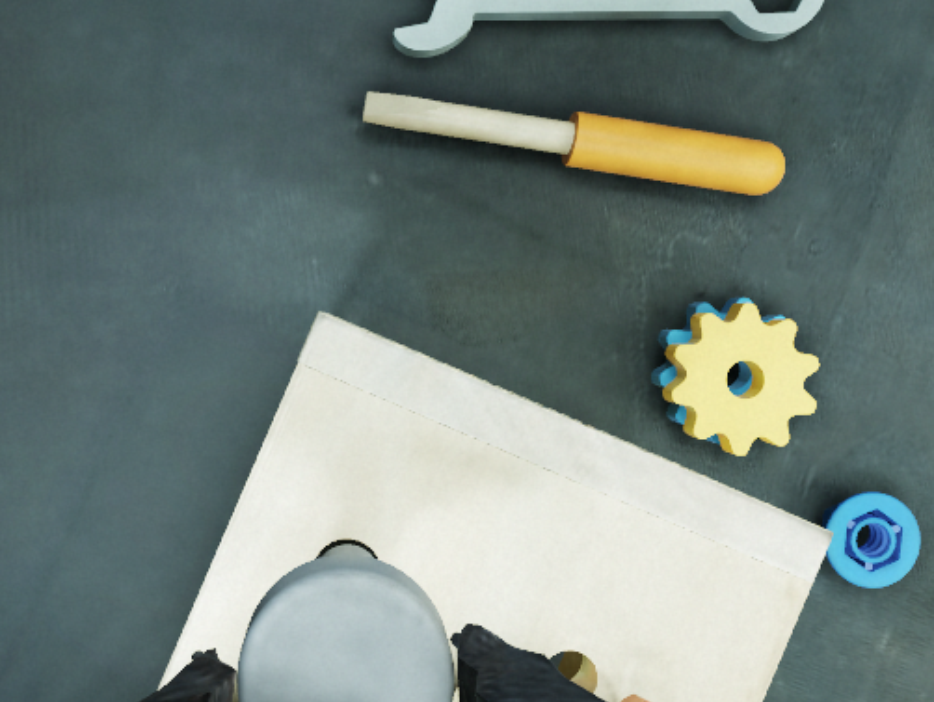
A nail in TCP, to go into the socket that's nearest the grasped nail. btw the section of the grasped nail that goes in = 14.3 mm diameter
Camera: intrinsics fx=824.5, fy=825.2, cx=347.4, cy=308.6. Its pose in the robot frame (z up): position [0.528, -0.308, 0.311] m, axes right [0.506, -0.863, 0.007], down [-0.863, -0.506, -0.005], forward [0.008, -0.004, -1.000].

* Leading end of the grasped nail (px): [347, 577]
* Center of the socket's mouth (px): [346, 573]
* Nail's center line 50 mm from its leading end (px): [345, 670]
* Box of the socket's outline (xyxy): [312, 538, 381, 608]
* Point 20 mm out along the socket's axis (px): [347, 605]
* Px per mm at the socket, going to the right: 4.5
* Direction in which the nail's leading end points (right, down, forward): [0.00, 0.04, 1.00]
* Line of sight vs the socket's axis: 17°
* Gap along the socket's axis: 7.7 mm
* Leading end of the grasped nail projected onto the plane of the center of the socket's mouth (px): [347, 566]
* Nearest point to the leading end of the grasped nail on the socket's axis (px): [346, 584]
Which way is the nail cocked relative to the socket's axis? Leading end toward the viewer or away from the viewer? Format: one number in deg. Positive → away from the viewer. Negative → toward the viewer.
2
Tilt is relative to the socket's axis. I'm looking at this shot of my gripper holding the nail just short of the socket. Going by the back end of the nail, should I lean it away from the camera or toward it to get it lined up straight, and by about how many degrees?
Away from the camera, 2°
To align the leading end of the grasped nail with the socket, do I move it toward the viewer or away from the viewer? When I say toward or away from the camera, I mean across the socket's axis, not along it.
Away
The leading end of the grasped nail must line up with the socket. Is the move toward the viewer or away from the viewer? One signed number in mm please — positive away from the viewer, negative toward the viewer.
1.6
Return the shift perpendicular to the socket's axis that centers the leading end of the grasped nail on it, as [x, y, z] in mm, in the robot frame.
[-1.5, -0.8, 0.0]
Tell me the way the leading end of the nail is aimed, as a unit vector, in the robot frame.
[-0.03, -0.03, -1.00]
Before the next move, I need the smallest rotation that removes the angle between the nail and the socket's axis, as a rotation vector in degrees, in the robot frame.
[2, -1, 0]
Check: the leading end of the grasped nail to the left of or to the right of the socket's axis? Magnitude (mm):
Right, 0.1 mm
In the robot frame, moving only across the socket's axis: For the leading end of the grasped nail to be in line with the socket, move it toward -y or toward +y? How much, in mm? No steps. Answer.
-y, 0.8 mm
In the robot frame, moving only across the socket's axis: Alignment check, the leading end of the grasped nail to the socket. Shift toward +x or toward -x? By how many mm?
-x, 1.5 mm
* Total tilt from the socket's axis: 2°
